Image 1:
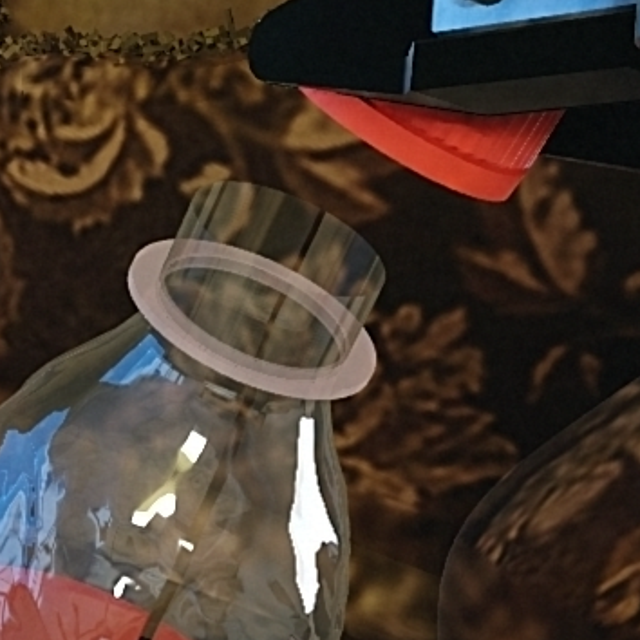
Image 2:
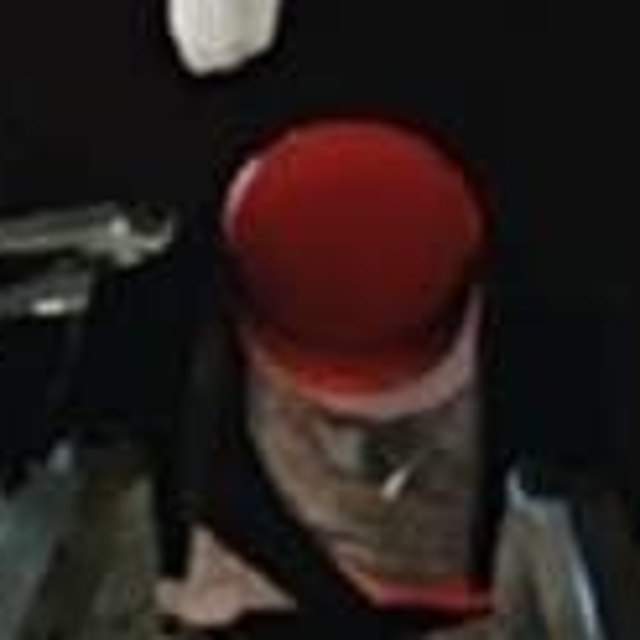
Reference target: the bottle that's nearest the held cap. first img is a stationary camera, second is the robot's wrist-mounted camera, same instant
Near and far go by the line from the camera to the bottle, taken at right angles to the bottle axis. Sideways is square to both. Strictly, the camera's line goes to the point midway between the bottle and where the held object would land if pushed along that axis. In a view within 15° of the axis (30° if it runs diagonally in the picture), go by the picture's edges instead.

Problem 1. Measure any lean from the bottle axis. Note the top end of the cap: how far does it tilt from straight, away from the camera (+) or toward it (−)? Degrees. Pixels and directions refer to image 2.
-5°

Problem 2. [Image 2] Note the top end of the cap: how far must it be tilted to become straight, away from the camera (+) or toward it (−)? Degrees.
5°

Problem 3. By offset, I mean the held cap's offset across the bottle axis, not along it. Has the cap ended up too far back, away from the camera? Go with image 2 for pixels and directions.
No

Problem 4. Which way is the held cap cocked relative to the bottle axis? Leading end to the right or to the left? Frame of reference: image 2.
left

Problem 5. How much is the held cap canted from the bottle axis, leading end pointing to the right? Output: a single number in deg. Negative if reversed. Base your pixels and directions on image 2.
-9
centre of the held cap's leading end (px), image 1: [395, 125]
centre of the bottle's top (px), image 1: [255, 309]
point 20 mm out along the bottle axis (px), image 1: [318, 172]
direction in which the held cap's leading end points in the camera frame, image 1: [-0.49, 0.81, 0.32]
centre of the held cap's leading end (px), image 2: [349, 282]
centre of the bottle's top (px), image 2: [382, 306]
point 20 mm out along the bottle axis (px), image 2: [360, 258]
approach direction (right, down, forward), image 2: [0.20, 0.45, 0.87]
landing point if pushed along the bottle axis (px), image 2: [385, 353]
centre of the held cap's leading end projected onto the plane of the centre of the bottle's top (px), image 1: [292, 344]
